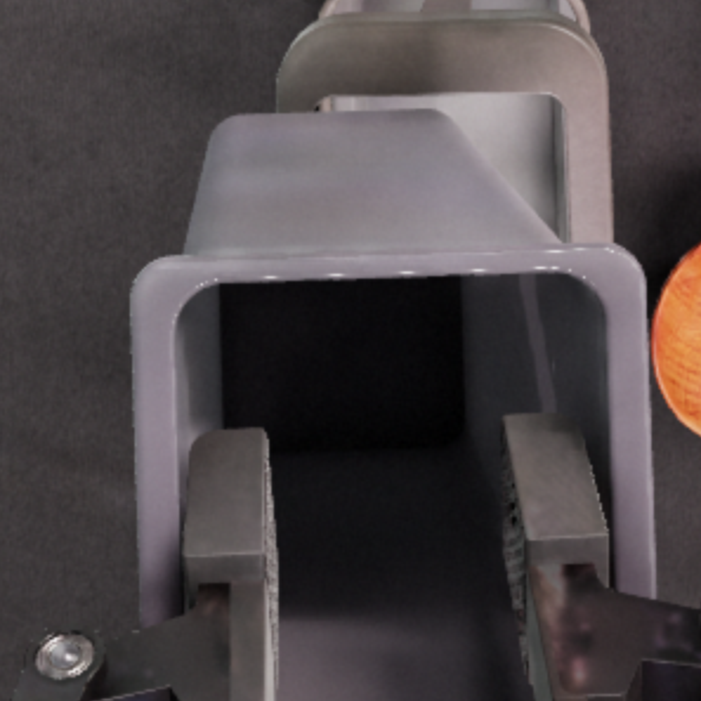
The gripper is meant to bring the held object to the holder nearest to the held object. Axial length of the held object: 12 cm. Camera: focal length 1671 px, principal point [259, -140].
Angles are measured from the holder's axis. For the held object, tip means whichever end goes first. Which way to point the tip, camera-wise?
Toward the camera.
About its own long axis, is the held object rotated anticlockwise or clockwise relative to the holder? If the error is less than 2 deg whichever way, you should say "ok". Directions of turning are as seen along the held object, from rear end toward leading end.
ok
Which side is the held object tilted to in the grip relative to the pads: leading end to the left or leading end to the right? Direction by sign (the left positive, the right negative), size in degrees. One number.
1.6
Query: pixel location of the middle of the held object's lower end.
[339, 281]
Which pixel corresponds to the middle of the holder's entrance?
[443, 264]
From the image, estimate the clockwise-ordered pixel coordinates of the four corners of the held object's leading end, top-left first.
[206, 114], [460, 106], [471, 449], [218, 457]
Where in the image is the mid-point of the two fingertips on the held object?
[387, 505]
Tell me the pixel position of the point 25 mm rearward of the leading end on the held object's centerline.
[347, 320]
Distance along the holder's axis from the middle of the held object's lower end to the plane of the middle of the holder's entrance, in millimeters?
20.1 mm
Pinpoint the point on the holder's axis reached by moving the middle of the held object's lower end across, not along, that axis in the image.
[440, 298]
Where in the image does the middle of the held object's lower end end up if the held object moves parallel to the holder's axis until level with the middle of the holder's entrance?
[349, 249]
